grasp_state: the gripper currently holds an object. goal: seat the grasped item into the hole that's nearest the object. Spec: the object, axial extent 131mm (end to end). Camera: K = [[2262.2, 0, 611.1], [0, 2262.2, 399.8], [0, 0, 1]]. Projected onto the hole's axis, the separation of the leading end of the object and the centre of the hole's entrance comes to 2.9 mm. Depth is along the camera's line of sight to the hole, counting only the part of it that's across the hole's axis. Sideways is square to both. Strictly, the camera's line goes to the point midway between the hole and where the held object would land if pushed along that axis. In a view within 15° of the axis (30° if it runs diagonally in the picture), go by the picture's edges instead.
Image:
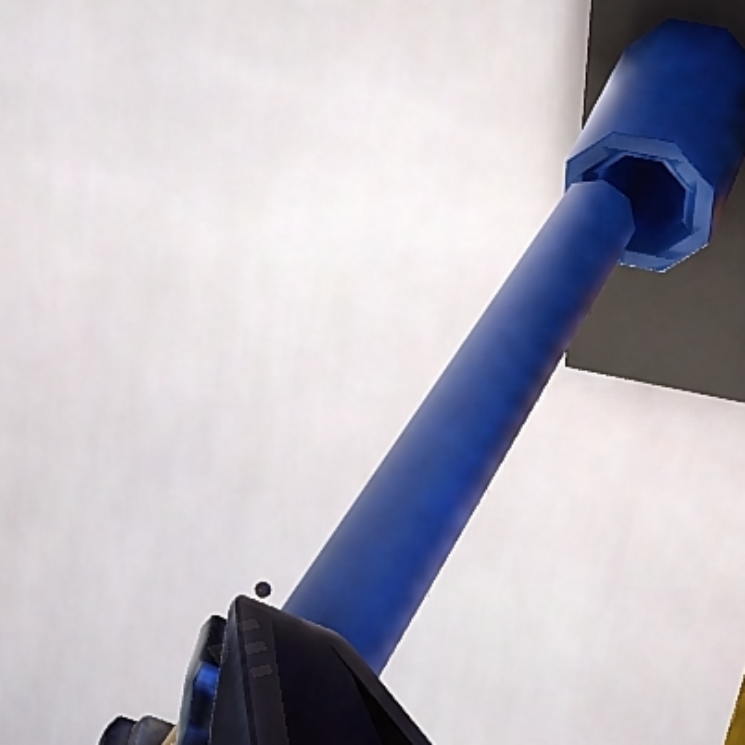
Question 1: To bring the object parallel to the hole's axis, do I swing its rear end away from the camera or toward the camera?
Away
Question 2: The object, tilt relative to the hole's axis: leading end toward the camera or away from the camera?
Away
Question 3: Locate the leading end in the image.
[600, 210]
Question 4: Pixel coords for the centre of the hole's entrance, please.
[637, 203]
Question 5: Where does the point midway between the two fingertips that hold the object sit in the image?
[193, 701]
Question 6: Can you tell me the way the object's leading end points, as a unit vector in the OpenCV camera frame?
[0.20, -0.41, 0.89]
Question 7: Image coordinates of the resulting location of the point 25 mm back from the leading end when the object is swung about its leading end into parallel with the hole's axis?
[543, 326]
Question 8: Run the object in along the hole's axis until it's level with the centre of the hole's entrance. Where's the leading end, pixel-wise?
[606, 197]
